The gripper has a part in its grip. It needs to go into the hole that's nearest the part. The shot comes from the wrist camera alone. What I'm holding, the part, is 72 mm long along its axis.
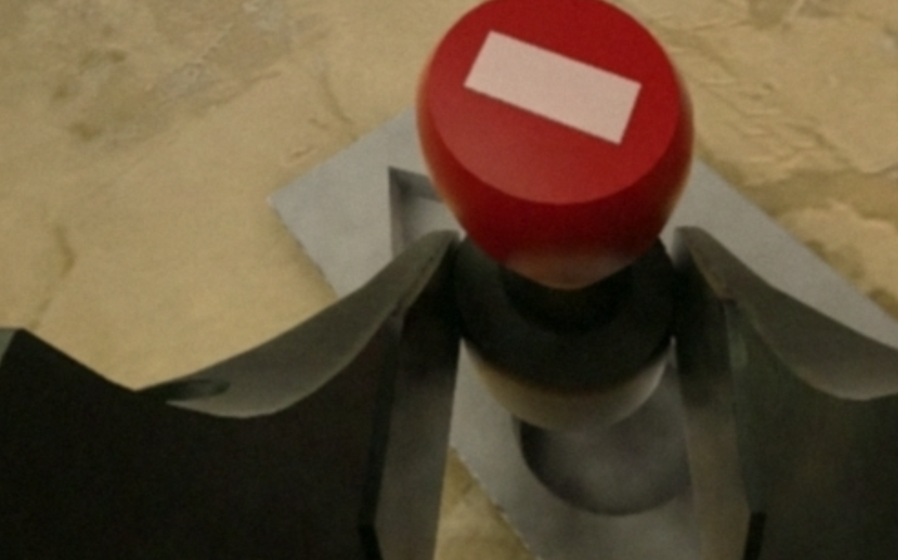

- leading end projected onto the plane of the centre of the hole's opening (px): (576, 371)
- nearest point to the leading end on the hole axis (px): (601, 371)
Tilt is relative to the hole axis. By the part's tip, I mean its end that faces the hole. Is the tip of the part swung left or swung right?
It's swung left.
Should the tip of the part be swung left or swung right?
It should be swung right.
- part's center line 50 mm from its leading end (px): (549, 190)
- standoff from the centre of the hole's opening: 19.4 mm
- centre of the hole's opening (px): (609, 411)
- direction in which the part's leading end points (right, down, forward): [0.02, 0.51, 0.86]
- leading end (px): (565, 329)
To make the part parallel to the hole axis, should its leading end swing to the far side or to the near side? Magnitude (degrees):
near side, 5.4°
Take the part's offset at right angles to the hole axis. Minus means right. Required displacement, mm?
-4.6 mm
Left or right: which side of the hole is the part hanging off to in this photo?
left
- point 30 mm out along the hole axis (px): (596, 345)
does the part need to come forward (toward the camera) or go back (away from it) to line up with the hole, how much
forward, 9.7 mm
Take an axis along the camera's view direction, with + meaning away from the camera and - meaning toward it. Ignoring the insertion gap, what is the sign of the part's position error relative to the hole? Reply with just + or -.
+
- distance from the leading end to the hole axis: 10.7 mm
